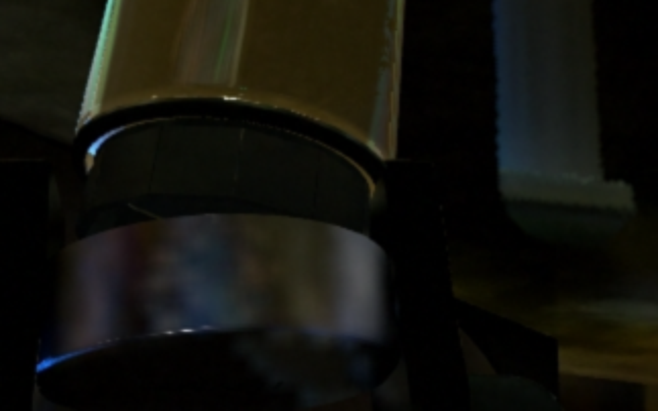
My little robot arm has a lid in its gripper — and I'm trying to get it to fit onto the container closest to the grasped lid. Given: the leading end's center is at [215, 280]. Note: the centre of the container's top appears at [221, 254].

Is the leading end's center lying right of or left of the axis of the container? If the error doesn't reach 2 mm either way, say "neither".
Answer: neither
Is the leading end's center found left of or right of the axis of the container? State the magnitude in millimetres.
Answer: Left, 0.2 mm
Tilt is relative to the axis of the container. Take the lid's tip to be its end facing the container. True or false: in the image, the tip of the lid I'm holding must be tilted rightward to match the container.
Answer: True
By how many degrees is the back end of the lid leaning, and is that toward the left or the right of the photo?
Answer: 10°, toward the right.
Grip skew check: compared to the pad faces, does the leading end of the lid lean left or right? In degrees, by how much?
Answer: 0 degrees
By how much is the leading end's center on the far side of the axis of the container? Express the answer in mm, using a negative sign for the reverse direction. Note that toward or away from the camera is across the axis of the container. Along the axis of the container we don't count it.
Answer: -1.9
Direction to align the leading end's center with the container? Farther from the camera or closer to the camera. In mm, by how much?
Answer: Farther, 1.9 mm
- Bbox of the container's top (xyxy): [76, 193, 366, 303]
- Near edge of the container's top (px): [230, 196]
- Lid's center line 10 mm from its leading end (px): [218, 361]
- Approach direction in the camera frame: [0.11, -0.86, 0.51]
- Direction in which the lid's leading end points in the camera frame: [-0.06, -0.87, 0.50]
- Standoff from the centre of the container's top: 4.1 mm
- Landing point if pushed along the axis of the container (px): [220, 249]
